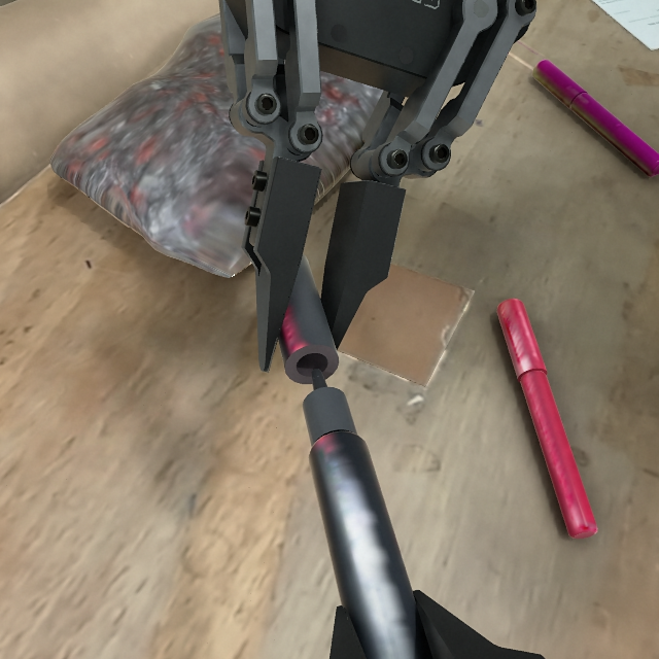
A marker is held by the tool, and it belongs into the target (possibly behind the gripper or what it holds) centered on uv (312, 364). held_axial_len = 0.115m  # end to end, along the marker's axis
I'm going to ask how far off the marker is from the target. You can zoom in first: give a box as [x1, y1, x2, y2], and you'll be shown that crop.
[240, 340, 380, 480]
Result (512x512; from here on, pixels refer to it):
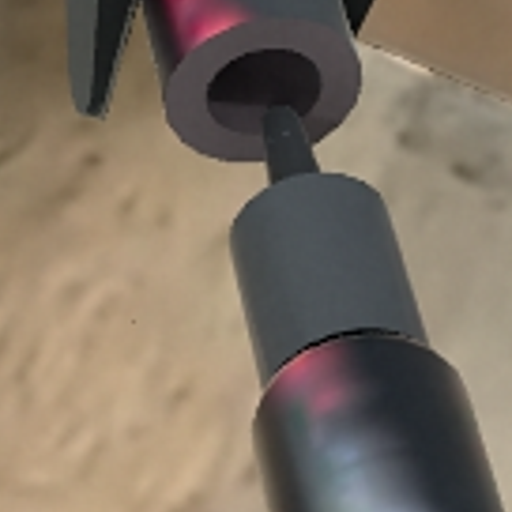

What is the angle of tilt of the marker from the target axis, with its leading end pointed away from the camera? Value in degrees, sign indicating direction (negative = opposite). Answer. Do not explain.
3

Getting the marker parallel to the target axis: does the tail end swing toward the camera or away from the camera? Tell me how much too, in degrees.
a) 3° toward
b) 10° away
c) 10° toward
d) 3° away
d
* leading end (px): (278, 117)
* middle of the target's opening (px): (264, 91)
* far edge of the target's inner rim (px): (275, 131)
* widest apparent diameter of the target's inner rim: 120 px
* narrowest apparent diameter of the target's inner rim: 83 px
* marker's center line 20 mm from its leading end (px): (330, 309)
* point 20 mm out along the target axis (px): (317, 289)
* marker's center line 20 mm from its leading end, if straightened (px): (333, 320)
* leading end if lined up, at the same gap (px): (271, 120)
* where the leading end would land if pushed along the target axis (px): (270, 89)
